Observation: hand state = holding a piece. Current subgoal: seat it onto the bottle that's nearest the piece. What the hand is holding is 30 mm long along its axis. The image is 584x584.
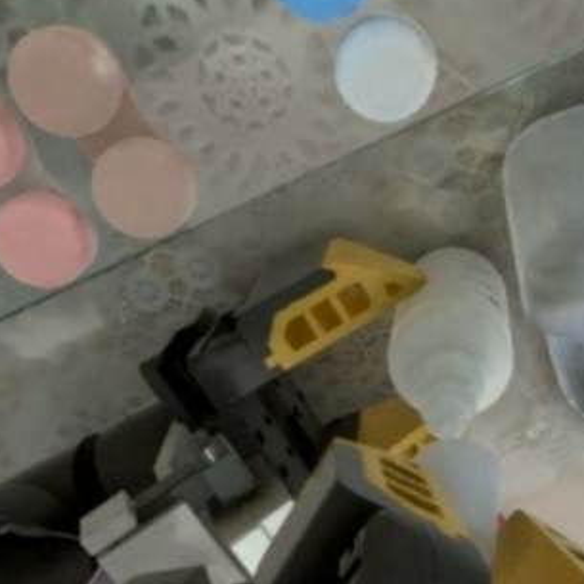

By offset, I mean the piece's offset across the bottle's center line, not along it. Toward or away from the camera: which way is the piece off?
Toward the camera
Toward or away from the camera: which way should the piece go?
Away from the camera
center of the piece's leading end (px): (456, 475)
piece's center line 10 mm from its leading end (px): (454, 499)
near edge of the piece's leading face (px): (457, 436)
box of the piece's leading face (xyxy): [409, 436, 503, 511]
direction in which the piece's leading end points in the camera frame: [0.06, -0.52, 0.85]
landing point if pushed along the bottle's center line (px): (456, 418)
